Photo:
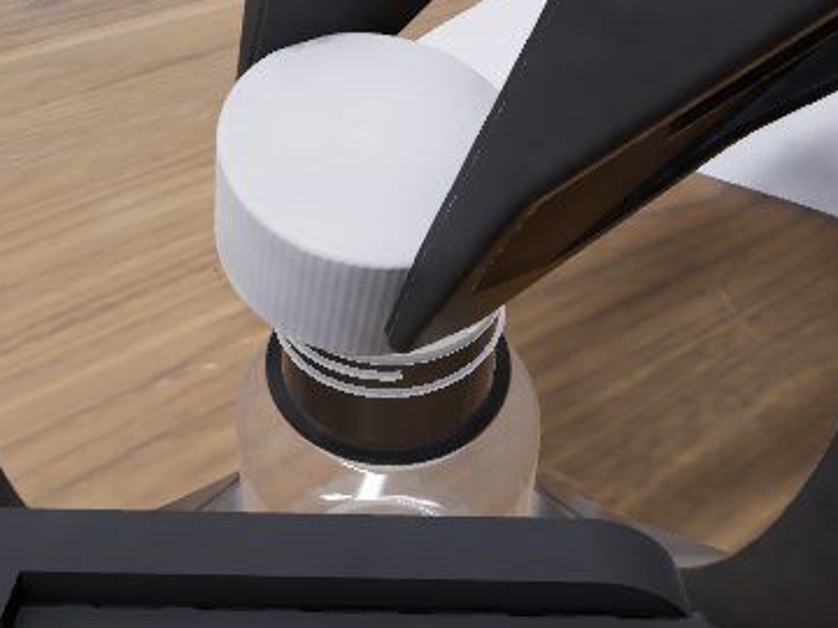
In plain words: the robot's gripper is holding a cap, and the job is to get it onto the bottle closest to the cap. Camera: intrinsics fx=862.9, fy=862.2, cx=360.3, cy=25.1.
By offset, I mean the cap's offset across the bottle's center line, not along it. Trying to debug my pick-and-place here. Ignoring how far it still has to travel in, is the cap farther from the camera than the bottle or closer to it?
Closer
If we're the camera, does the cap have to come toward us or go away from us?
away from us
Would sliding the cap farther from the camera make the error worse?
No
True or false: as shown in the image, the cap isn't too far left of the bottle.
False
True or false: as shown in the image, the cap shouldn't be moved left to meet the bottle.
True
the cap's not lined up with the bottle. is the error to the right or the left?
to the left
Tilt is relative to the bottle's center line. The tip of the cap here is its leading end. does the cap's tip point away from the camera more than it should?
yes
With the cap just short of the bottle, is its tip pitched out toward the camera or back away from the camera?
Back away from the camera
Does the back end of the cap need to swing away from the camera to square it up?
Yes
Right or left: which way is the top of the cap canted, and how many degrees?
Right, 7 degrees
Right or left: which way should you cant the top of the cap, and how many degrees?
Left, 7 degrees
